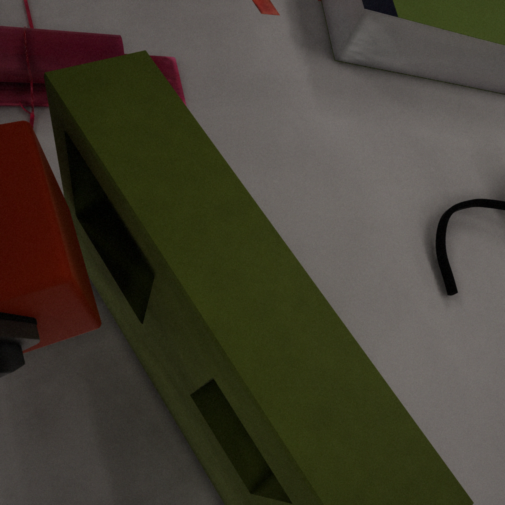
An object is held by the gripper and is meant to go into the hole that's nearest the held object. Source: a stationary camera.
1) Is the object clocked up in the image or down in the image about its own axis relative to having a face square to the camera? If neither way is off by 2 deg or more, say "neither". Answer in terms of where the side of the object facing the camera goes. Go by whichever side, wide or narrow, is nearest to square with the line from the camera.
up

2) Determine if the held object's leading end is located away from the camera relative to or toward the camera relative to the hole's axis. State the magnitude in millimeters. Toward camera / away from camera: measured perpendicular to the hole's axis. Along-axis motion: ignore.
toward, 1.9 mm

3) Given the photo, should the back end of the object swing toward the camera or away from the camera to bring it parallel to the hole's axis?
toward

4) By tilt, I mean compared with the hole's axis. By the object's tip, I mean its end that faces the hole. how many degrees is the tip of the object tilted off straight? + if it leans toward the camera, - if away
+13°

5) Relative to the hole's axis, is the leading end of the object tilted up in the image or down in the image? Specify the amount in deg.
down, 8 deg

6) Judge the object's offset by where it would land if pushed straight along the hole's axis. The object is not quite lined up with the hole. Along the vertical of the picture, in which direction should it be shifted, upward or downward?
Downward

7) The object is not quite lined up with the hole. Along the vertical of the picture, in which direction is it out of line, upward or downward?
Upward
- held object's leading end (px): [70, 234]
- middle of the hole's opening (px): [107, 238]
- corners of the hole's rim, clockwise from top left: [63, 127], [155, 272], [142, 325], [75, 216]
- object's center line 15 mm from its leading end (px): [17, 247]
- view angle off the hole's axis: 78 deg
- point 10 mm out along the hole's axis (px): [78, 251]
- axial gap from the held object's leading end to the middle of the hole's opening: 10.0 mm
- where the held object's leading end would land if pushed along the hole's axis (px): [100, 221]
